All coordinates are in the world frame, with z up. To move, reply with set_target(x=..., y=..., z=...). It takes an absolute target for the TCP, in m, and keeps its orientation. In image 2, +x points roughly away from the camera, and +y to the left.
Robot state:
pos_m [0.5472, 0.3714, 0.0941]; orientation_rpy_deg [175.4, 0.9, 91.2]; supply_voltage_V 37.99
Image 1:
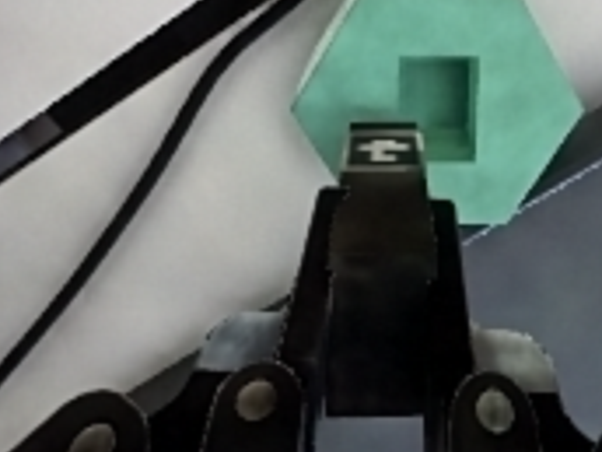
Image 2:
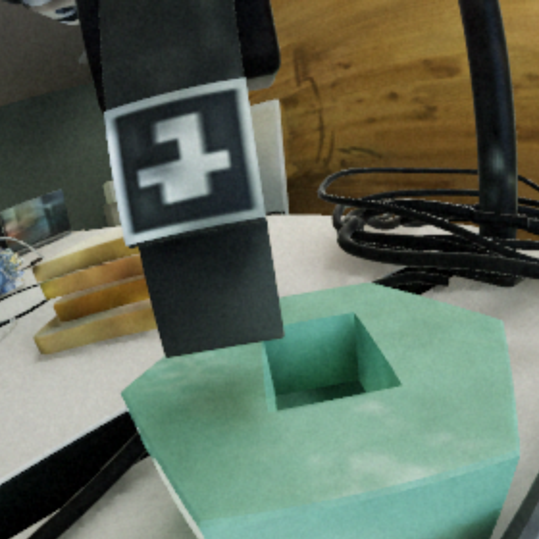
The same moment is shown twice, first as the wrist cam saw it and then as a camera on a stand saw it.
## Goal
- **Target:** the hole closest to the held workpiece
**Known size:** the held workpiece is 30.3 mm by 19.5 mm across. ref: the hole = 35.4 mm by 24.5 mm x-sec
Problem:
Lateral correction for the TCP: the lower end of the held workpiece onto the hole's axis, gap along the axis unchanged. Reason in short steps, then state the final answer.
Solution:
Now at [0.5472, 0.3714, 0.0941]
Move by [0.0086, -0.0159, 0.0000]
x: 0.5472 + 0.0086 = 0.5558
y: 0.3714 - 0.0159 = 0.3555
z: 0.0941 + 0.0000 = 0.0941
=> set_target(x=0.5558, y=0.3555, z=0.0941)
